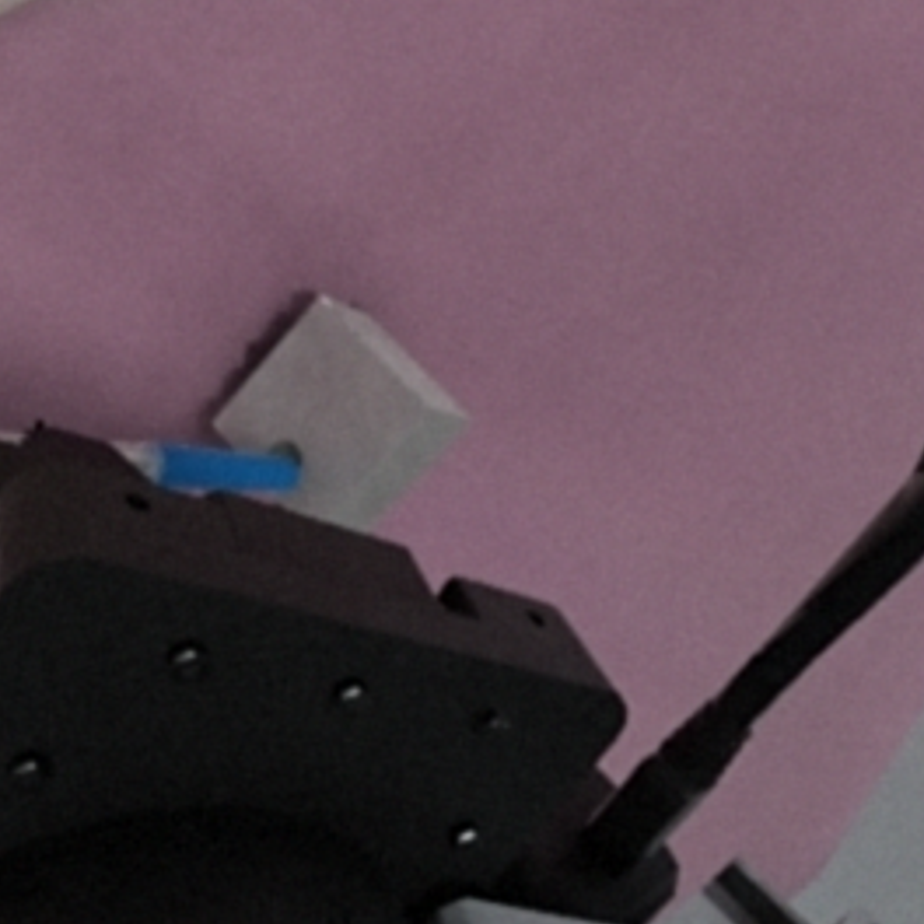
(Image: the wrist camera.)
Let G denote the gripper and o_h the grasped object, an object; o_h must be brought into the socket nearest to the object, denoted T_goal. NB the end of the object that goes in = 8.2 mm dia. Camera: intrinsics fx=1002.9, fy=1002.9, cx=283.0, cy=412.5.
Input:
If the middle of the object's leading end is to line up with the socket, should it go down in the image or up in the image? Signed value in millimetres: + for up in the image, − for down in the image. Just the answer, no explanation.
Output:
3

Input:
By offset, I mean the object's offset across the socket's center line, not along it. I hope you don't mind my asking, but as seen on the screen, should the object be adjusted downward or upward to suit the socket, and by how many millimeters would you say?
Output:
Upward, 3 mm

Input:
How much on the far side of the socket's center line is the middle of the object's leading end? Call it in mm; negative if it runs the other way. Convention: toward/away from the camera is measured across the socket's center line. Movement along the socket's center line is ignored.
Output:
-3

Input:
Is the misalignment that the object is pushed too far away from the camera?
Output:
No

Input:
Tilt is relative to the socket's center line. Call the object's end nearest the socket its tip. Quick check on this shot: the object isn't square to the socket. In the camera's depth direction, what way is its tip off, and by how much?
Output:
Toward the camera, 15°

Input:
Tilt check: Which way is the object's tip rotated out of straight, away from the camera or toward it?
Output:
The tip is rotated 15° toward the camera.
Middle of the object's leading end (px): [289, 475]
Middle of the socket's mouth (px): [283, 459]
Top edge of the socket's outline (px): [286, 439]
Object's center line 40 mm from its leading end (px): [154, 465]
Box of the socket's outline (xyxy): [266, 439, 301, 479]
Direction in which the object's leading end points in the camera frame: [0.68, 0.10, 0.72]
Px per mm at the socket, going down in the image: 4.3
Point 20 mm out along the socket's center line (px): [239, 453]
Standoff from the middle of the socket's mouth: 2 mm
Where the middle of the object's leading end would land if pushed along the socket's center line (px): [294, 475]
